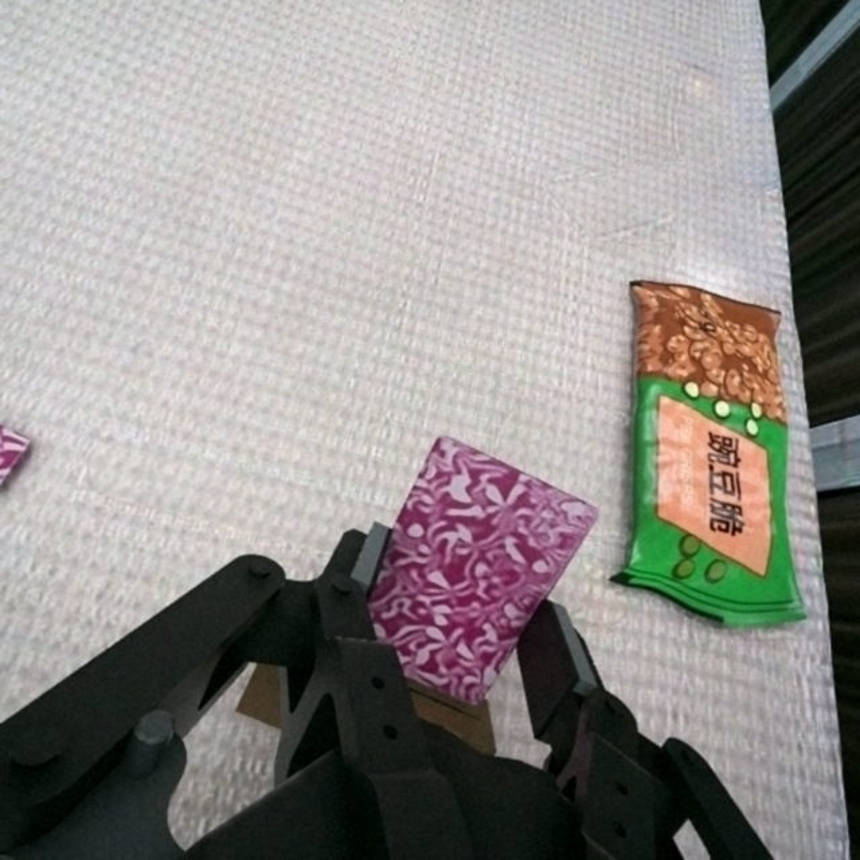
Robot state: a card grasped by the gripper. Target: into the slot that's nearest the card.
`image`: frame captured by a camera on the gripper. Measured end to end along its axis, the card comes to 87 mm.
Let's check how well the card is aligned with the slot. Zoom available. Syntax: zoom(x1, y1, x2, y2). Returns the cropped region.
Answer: zoom(240, 450, 600, 810)
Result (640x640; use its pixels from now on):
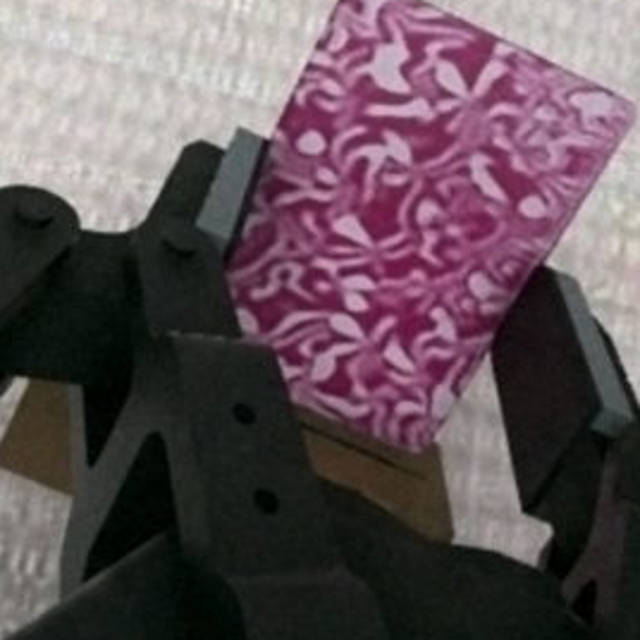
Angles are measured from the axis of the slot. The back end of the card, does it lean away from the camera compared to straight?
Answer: No
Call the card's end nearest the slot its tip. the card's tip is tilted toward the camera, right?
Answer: no
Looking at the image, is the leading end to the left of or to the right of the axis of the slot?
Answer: Right
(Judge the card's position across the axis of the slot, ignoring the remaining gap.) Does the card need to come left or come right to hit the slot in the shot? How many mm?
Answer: Left, 4.4 mm
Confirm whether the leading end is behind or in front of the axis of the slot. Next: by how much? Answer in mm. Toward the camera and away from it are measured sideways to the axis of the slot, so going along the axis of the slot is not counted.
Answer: 2.5 mm behind
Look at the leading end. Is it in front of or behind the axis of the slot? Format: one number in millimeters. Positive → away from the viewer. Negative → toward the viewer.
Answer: 2.5
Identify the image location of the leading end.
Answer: (294, 404)
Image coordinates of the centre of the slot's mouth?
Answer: (266, 409)
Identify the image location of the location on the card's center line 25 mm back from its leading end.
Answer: (347, 308)
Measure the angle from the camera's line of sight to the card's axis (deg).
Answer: 50
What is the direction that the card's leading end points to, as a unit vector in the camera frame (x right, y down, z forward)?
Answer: [-0.43, 0.87, 0.24]
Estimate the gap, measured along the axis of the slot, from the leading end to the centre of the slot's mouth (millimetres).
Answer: 2.5
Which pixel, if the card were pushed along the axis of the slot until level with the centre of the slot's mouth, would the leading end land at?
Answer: (289, 414)
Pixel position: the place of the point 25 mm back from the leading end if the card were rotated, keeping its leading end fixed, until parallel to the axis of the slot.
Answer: (348, 302)
